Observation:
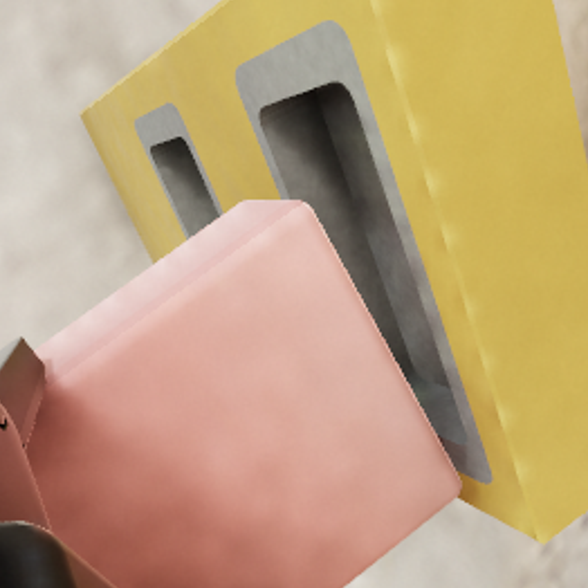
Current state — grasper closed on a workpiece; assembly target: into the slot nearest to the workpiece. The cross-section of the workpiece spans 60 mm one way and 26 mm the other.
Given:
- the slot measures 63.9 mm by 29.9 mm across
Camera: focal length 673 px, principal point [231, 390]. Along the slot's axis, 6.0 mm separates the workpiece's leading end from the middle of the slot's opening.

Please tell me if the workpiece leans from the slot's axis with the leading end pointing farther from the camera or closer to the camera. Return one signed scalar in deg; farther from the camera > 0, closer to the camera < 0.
-8
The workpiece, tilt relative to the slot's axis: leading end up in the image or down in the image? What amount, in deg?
5° up
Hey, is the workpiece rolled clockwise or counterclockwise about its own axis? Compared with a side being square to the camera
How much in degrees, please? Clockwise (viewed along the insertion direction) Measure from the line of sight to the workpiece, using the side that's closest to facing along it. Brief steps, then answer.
Across its leading end, its midline runs from [277, 194] to [430, 464]
Square to the camera, that would run from [258, 210] to [467, 479]
So it's rolled about 27° clockwise
So: 27° clockwise
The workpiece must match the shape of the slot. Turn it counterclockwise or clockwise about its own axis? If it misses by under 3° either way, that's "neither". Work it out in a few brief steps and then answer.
Across its leading end, its midline runs from [277, 194] to [430, 464]
Matched to the slot, that would run from [278, 194] to [428, 463]
So it's rolled about 1° counterclockwise
So: neither
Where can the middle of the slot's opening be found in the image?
[362, 278]
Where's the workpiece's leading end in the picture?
[361, 342]
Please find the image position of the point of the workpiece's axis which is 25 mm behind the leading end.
[247, 429]
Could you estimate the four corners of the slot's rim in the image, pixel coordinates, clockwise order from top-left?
[254, 109], [345, 76], [471, 450], [372, 407]
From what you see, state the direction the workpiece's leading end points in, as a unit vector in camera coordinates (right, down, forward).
[0.80, -0.60, 0.10]
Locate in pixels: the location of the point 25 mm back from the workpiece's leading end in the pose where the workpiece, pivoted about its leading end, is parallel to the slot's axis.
[242, 417]
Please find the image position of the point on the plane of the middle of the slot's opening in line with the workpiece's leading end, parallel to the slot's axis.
[387, 325]
